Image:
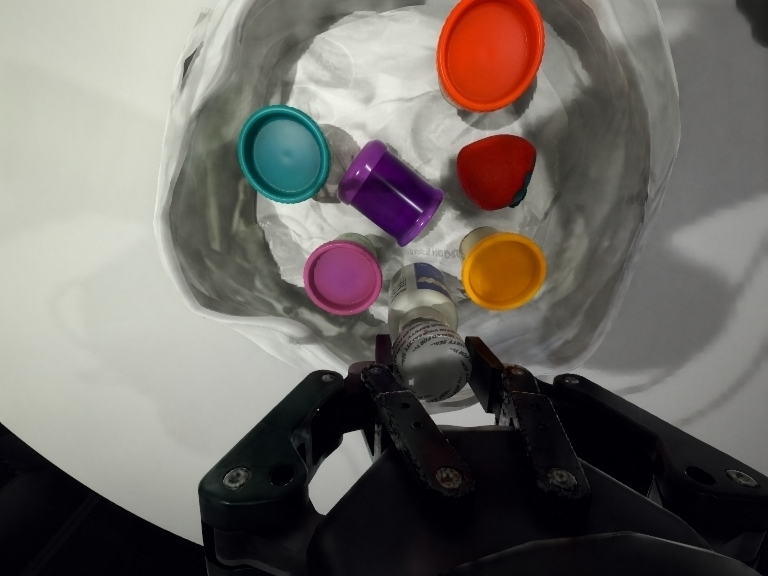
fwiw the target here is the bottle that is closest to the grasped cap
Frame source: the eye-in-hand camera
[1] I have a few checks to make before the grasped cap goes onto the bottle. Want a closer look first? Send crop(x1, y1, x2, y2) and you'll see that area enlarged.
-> crop(370, 250, 510, 390)
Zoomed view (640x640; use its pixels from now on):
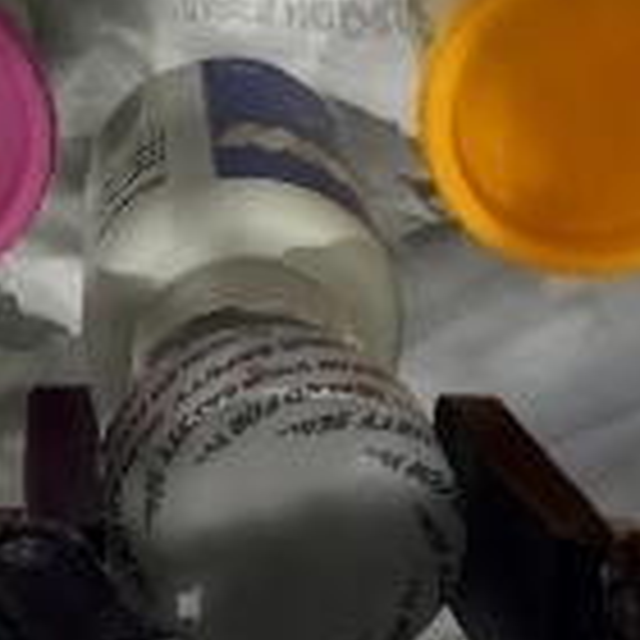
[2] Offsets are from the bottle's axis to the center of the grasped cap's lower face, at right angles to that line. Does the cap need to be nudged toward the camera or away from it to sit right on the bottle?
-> Away from it
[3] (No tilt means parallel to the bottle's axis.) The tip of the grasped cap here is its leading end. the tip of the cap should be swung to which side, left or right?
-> right
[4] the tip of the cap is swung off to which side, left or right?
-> left
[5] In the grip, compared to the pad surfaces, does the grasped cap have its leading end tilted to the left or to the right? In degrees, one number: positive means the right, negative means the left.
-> 0
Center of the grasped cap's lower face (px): (257, 462)
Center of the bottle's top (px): (253, 416)
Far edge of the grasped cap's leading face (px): (276, 589)
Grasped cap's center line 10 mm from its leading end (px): (271, 512)
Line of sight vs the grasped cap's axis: 34 degrees
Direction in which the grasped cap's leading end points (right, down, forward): [-0.03, -0.37, 0.93]
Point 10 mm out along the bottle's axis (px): (260, 460)
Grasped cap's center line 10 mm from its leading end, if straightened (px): (265, 513)
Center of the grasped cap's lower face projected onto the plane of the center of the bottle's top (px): (246, 384)
